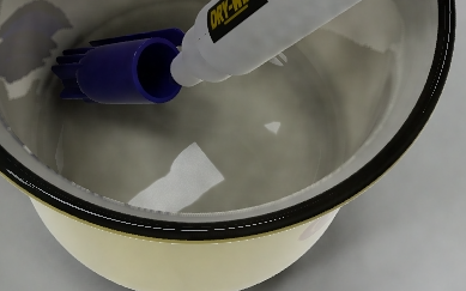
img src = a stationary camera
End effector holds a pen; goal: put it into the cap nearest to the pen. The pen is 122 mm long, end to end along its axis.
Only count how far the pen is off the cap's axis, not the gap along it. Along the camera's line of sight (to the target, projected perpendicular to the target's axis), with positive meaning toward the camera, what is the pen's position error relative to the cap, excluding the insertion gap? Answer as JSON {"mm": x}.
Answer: {"mm": 5.5}
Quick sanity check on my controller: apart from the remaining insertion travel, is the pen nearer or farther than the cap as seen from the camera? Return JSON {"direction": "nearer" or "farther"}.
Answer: {"direction": "nearer"}
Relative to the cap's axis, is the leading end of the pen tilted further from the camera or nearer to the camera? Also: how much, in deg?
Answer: further, 13.2°
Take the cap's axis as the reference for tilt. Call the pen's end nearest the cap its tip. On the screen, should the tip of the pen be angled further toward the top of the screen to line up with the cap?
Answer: Yes
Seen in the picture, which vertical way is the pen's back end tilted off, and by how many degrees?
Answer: Up, 15.5°
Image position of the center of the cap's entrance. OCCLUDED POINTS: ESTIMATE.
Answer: (159, 70)
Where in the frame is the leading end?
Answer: (172, 80)
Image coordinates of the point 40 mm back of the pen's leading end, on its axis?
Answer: (259, 15)
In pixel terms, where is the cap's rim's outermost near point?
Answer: (136, 71)
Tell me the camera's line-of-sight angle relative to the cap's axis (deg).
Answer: 37.3°
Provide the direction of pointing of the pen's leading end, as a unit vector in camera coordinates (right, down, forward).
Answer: [-0.48, 0.24, 0.85]
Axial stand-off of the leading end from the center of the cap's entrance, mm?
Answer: 11.5 mm
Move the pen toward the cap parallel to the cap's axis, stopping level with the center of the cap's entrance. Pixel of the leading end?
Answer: (141, 82)
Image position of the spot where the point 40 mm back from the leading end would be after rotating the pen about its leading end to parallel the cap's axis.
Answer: (306, 72)
